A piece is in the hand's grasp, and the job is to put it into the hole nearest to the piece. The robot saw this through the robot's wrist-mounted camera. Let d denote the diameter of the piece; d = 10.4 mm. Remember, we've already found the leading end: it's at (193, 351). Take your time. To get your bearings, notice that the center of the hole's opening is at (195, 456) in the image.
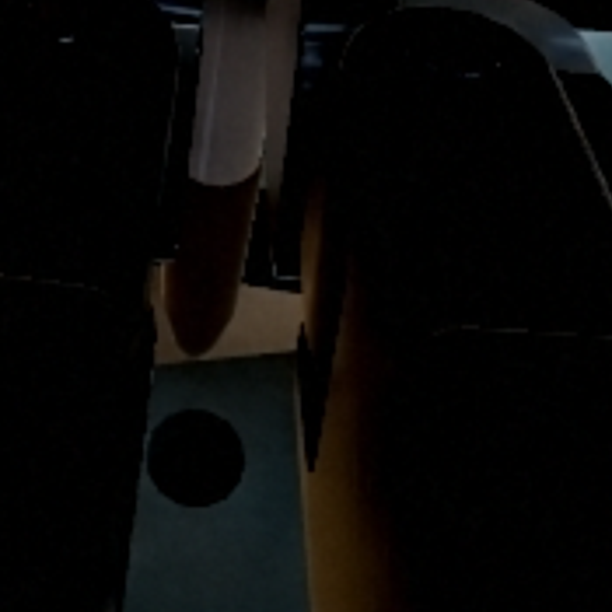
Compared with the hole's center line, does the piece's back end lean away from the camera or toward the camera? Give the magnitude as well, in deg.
0°
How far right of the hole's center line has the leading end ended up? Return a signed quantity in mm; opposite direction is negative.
-2
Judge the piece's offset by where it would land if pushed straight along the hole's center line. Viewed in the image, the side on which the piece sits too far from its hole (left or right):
Left
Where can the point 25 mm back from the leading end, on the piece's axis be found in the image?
(209, 210)
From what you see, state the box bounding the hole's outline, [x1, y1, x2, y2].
[145, 408, 245, 507]
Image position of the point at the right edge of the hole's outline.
(245, 464)
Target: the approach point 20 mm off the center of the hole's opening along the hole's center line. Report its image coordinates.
(207, 362)
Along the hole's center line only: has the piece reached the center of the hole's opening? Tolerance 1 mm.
No
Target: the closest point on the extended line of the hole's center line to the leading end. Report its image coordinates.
(208, 353)
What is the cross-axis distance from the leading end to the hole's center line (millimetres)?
2
